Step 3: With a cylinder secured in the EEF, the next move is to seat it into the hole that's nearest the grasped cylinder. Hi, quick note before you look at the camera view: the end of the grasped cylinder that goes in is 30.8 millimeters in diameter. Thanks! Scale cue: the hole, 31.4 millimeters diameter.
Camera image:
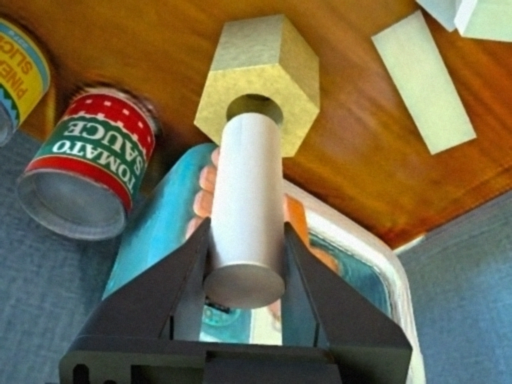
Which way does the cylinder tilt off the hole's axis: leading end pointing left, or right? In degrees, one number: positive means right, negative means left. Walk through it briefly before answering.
Leading end at x=251, y=136
50 mm back along its center line: x=250, y=206
If it were straight, that would be at x=240, y=209
The difference has a component of 9.1 px right
At about 2.31 px/mm, that's 9.1 / 2.31 = 3.9 mm
Its rear end leans asin(3.9 / 50) = 4° that way, so its leading end points left
So: -4
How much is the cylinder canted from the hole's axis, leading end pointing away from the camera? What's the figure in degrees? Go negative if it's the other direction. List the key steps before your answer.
Leading end at x=251, y=136
50 mm back along its center line: x=250, y=206
If it were straight, that would be at x=240, y=209
The difference has a component of 4.7 px towards the camera
At about 1.5 px/mm, that's 4.7 / 1.5 = 3.1 mm
Its rear end leans asin(3.1 / 50) = 4° that way, so its leading end points away from the camera
So: 4
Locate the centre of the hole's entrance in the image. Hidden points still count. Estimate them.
x=254, y=118
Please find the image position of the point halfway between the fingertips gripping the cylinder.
x=249, y=232
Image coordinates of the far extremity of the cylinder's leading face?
x=248, y=159
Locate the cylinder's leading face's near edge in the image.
x=255, y=112
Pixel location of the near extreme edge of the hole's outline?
x=258, y=93
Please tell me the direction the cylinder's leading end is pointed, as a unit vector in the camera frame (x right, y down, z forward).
[0.01, -0.69, 0.72]
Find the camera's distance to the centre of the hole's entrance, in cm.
22.9 cm
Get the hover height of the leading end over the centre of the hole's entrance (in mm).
16.4 mm
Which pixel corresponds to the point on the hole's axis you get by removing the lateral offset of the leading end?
x=251, y=137
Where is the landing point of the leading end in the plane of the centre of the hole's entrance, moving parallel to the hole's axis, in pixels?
x=254, y=117
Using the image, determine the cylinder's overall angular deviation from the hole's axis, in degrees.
6°
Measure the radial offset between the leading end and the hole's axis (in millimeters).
0.3 mm
